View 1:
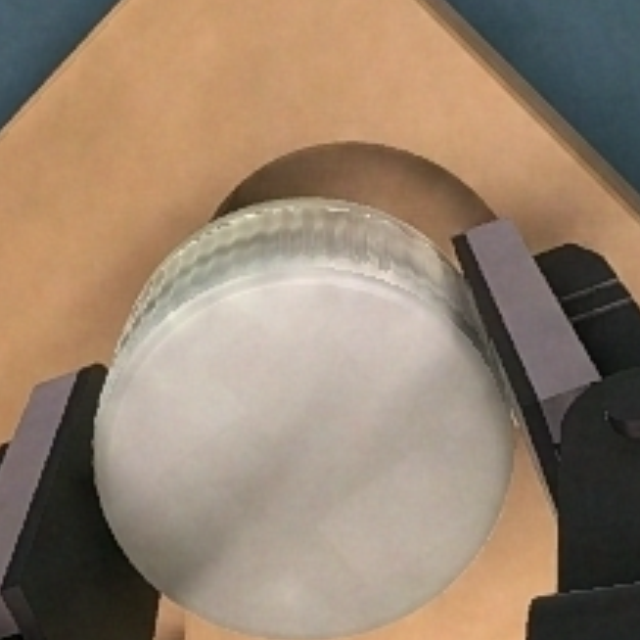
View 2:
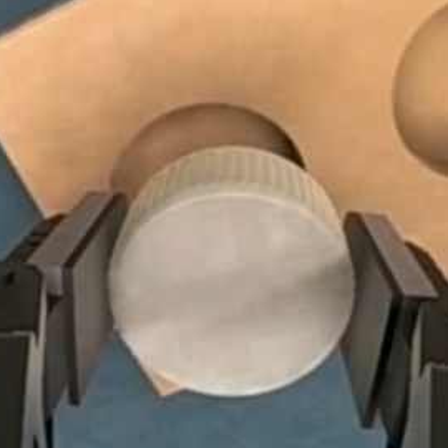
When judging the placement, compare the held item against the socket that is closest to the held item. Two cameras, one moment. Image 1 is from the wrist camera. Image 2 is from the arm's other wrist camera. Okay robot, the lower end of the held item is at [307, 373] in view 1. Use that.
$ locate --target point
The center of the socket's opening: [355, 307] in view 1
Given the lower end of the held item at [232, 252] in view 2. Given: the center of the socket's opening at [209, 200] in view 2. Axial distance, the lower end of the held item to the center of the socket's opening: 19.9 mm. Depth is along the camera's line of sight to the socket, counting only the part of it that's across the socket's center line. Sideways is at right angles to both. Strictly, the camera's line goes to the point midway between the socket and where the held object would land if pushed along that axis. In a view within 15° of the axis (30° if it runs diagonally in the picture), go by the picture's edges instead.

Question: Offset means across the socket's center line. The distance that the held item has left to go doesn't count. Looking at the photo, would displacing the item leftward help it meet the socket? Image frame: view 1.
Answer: No

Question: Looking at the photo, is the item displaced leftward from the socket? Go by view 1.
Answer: Yes

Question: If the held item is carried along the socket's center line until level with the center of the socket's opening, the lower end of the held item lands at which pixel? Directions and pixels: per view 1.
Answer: [335, 307]

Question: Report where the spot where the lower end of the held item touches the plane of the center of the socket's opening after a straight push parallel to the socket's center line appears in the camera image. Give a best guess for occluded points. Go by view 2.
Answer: [220, 203]

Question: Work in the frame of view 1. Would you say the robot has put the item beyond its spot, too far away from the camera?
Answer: Yes

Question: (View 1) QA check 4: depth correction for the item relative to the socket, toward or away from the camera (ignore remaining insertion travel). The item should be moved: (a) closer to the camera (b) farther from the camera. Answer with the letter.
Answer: a

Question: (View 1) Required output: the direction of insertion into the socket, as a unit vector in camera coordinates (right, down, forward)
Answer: [0.13, -0.17, 0.98]

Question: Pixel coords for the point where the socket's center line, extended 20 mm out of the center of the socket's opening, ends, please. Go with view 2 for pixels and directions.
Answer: [219, 248]

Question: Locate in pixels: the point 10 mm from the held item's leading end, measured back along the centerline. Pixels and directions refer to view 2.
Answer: [231, 277]

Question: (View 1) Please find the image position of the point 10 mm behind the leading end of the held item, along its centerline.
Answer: [306, 418]

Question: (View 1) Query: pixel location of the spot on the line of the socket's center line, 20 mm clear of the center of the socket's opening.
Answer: [330, 375]

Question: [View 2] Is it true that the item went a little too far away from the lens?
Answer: Yes

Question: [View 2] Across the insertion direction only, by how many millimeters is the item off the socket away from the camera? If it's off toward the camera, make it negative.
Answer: +1.5 mm
